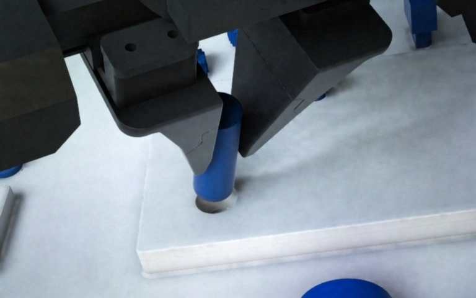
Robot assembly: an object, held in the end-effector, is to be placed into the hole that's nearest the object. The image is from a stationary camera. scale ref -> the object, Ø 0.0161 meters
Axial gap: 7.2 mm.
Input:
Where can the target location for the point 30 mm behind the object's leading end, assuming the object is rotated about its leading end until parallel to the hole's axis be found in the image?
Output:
(197, 125)

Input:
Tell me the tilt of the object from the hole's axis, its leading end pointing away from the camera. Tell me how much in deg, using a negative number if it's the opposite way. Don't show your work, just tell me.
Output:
19

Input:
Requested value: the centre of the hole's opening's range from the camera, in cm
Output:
33.3 cm

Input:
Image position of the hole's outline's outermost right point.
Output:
(236, 192)

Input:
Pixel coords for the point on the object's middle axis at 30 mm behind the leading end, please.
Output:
(216, 141)

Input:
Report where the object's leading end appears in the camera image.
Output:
(213, 184)

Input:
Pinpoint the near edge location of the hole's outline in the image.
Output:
(220, 212)

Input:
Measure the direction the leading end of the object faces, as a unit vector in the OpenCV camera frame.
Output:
[-0.06, 0.56, 0.83]

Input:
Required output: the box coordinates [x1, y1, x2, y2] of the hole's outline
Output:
[195, 183, 237, 213]

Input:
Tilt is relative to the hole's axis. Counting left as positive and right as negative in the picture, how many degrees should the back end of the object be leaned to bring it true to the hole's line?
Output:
10°

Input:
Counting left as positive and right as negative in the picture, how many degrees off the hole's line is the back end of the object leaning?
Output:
-10°

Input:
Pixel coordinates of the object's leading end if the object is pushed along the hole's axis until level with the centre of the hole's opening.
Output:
(217, 198)

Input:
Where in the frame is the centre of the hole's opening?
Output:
(216, 198)

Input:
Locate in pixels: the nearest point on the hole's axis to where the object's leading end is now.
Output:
(212, 184)

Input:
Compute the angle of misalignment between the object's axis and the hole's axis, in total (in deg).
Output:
22°
